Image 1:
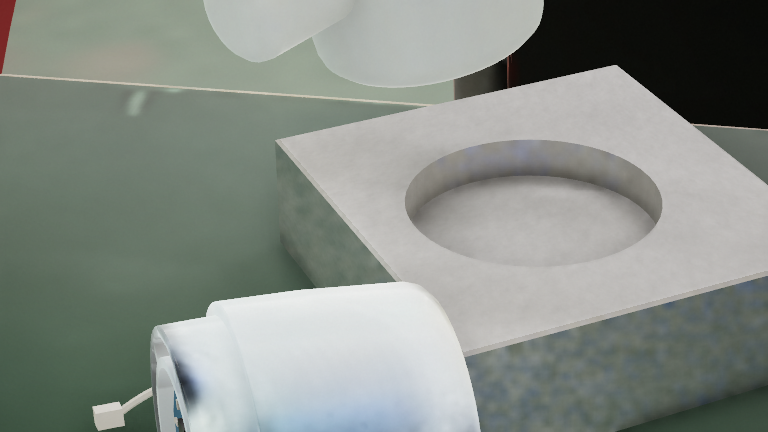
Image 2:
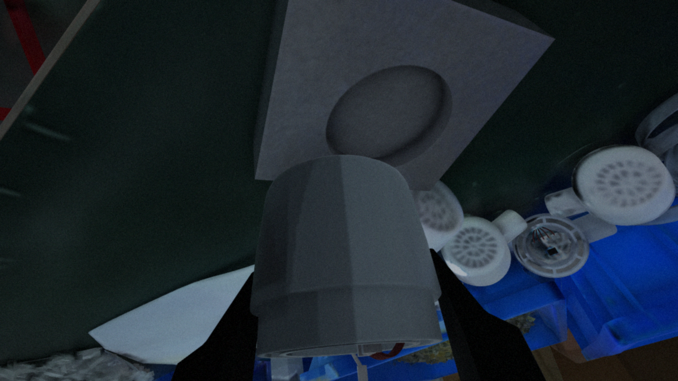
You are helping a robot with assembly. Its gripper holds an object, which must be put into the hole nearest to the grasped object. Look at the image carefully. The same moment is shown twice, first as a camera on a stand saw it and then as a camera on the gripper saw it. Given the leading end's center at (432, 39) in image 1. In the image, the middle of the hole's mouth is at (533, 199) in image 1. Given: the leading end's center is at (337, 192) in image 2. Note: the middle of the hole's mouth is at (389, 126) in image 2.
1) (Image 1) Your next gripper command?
Tilt the object's tail end 10.6° right, pivoting on its leading end. Shift the object 23.8 mm right and 20.5 mm closer to the camera. Then slide it straight in.

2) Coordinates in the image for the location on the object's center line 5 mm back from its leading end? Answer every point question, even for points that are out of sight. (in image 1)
(428, 20)

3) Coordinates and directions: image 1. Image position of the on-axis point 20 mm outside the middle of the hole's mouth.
(534, 124)

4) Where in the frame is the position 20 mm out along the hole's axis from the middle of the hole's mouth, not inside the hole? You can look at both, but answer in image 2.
(403, 156)

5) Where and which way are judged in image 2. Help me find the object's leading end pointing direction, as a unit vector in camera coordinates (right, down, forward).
[-0.07, -0.85, 0.51]

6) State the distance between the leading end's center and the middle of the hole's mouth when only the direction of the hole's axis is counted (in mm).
31.8 mm

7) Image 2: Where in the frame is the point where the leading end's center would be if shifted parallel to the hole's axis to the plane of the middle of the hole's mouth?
(323, 139)

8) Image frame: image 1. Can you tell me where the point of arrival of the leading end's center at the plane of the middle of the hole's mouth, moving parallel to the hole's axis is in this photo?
(433, 157)
